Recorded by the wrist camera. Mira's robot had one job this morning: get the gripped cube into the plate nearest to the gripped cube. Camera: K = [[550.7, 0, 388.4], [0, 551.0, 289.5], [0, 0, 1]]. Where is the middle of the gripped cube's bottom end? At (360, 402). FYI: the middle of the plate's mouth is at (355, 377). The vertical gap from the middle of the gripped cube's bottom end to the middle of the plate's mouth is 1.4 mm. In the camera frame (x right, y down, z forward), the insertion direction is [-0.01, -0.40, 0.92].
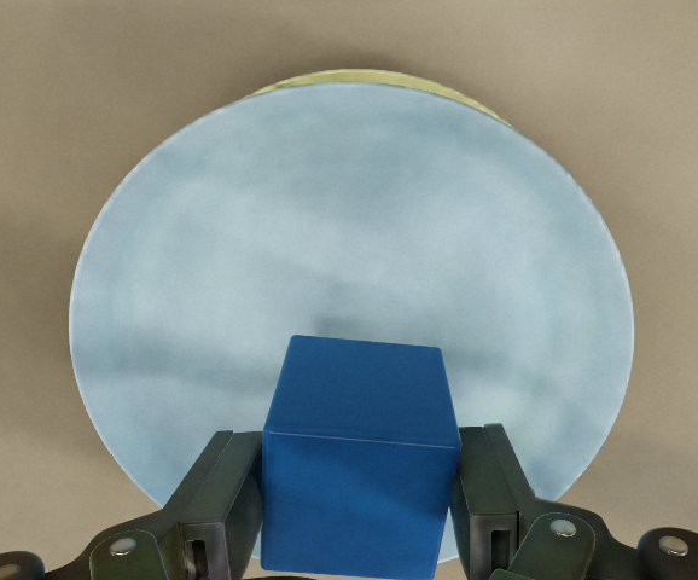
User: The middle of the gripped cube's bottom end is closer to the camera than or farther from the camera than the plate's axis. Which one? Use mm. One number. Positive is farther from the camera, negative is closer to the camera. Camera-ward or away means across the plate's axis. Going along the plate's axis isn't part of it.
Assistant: +9

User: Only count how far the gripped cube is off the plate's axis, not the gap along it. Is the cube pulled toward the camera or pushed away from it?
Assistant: pushed

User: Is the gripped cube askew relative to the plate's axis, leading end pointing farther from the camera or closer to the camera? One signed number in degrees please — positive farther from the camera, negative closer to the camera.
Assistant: 0

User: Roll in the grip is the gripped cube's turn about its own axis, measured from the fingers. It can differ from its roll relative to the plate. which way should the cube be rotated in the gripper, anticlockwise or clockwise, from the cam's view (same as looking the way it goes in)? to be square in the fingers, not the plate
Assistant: anticlockwise

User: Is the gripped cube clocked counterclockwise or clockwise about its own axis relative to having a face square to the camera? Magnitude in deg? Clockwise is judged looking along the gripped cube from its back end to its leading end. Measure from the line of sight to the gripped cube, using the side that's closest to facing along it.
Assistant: clockwise, 3 degrees
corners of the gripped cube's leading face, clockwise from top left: (291, 331), (441, 345), (421, 464), (285, 454)
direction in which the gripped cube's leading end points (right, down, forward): [-0.02, -0.41, 0.91]
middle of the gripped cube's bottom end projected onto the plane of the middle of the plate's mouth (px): (360, 399)
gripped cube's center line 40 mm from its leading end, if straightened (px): (355, 488)
